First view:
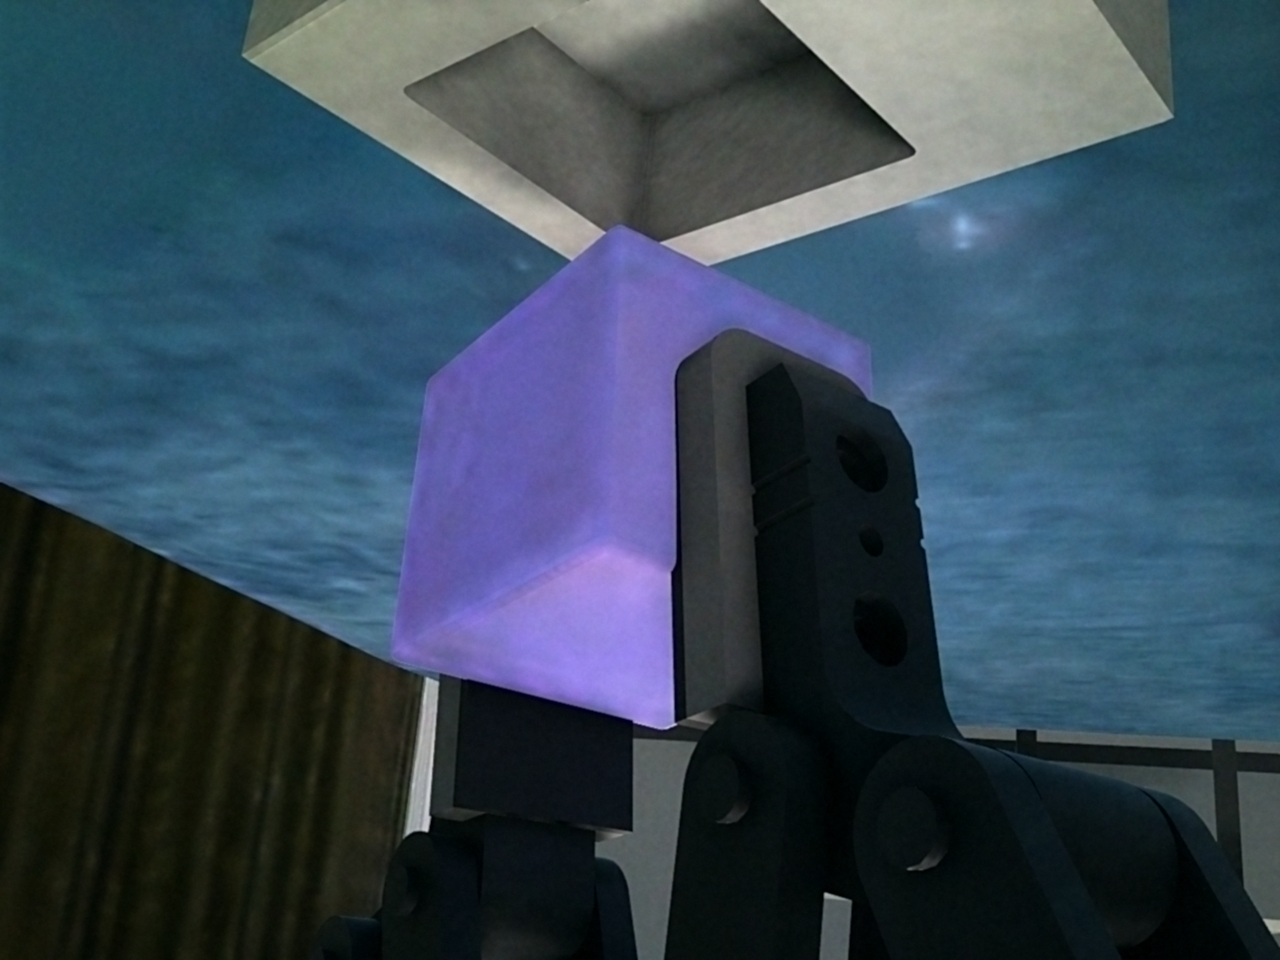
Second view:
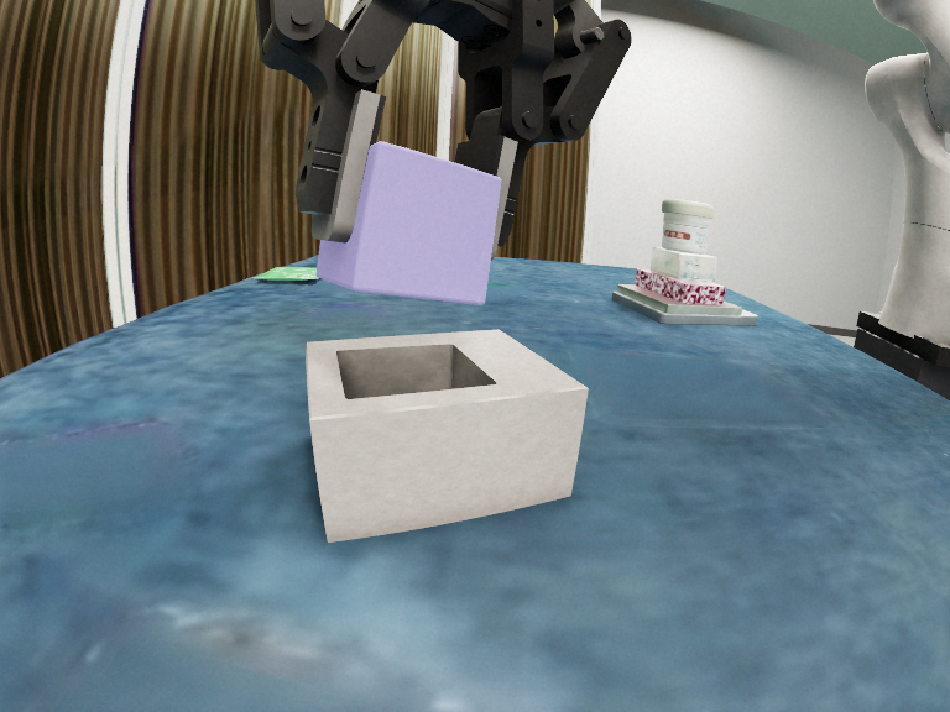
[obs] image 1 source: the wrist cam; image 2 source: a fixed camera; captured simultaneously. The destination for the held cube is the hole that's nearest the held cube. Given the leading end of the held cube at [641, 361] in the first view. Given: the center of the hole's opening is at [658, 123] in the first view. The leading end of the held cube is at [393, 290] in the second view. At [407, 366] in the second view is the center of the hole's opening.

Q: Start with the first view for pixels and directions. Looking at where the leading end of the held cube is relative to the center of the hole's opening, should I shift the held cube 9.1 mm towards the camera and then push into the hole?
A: No. Tilt the held cube's tail end 4 deg left and 10 deg away from the camera, pivoting on its leading end. Roll it 14 deg clockwise, as seen from its tail end. Then make that move, and slide it straight in.
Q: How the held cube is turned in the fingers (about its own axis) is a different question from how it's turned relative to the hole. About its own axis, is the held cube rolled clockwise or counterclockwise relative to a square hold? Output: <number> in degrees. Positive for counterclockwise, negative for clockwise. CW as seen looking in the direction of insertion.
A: 1
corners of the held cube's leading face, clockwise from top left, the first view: [423, 381], [610, 210], [873, 341], [665, 472]
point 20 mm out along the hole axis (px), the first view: [643, 279]
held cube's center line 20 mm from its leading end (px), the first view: [639, 517]
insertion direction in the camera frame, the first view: [0.09, -0.94, 0.32]
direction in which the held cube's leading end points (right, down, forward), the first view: [0.01, -0.88, 0.48]
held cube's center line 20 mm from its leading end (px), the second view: [405, 219]
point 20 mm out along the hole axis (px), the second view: [407, 303]
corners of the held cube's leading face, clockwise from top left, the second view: [312, 276], [422, 289], [485, 306], [353, 291]
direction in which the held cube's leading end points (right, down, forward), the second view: [-0.17, 0.97, 0.18]
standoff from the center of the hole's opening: 25.7 mm
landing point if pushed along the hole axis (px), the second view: [394, 375]
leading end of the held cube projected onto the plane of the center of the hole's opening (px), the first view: [660, 168]
